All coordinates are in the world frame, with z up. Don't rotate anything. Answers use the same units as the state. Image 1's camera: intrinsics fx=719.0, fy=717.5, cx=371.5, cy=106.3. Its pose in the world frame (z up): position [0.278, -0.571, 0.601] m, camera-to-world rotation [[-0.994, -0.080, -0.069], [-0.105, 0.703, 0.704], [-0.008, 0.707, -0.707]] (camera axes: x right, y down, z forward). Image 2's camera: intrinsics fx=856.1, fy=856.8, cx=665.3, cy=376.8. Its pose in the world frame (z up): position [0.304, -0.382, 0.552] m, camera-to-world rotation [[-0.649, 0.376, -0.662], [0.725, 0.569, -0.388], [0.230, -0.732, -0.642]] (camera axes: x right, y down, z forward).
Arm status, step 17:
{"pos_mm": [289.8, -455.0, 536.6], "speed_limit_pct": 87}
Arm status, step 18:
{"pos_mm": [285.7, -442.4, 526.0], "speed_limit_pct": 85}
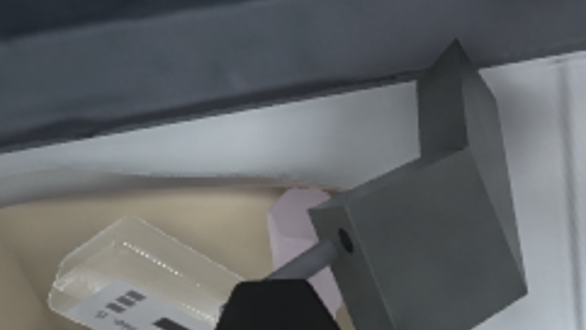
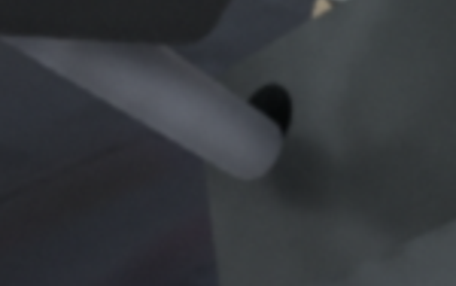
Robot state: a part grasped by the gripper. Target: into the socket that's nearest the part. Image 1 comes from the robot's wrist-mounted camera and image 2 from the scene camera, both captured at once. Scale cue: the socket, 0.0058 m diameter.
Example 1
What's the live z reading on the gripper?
526.0 mm
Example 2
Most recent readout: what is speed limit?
85%
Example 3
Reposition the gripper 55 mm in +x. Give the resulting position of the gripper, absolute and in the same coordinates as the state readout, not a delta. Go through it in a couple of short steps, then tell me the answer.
Now at [285.7, -442.4, 526.0]
Move by [55.0, 0.0, 0.0]
x: 285.7 + 55.0 = 340.7
y: -442.4 + 0.0 = -442.4
z: 526.0 + 0.0 = 526.0
Answer: [340.7, -442.4, 526.0]
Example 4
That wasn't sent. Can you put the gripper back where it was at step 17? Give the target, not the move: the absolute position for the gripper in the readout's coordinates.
[289.8, -455.0, 536.6]
